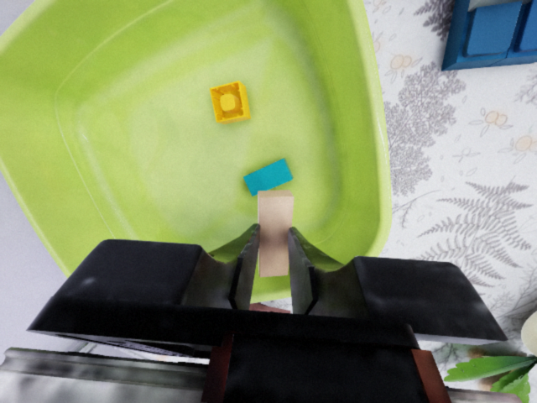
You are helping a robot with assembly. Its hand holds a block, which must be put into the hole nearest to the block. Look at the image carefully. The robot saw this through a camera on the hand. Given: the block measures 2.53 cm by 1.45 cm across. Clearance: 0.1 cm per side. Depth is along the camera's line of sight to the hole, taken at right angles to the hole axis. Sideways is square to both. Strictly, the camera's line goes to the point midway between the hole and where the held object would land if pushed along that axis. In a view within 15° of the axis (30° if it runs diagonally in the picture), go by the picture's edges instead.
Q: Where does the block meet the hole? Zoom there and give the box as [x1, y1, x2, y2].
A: [190, 190, 380, 380]
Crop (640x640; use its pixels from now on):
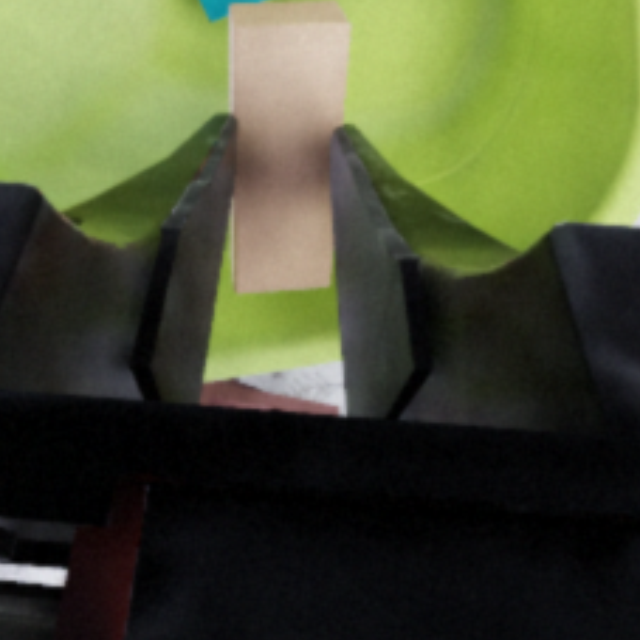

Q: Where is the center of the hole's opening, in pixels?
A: (244, 428)

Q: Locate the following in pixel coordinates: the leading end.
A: (279, 271)

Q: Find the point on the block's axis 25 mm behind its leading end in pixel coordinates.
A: (281, 196)

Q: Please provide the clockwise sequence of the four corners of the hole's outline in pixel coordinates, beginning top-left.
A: (208, 395), (285, 410), (283, 463), (201, 448)

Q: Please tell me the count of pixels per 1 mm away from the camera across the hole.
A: 3.1

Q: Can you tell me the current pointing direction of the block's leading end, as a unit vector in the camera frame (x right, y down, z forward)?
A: [-0.02, 0.91, 0.41]

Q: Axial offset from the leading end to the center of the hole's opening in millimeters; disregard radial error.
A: 79.6 mm

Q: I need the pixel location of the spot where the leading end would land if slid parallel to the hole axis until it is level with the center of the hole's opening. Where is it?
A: (223, 411)

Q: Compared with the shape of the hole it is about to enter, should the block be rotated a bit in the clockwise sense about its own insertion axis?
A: Yes

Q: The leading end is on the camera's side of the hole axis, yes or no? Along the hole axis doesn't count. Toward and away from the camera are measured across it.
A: no

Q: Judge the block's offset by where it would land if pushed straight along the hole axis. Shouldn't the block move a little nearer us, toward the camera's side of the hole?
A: Yes

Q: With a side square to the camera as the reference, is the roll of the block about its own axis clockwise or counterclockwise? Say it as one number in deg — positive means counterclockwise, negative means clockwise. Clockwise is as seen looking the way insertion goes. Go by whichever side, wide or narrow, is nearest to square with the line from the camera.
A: 9

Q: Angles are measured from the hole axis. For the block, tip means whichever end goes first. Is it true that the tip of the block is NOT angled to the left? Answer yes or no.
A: yes

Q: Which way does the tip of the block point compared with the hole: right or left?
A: Right

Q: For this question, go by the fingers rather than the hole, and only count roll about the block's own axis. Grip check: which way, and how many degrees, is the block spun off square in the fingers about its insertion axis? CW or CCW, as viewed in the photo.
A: CCW 10°

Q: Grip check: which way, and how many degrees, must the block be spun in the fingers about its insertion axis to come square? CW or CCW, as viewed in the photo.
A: CW 10°

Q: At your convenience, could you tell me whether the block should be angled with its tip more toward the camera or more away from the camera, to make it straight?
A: Away
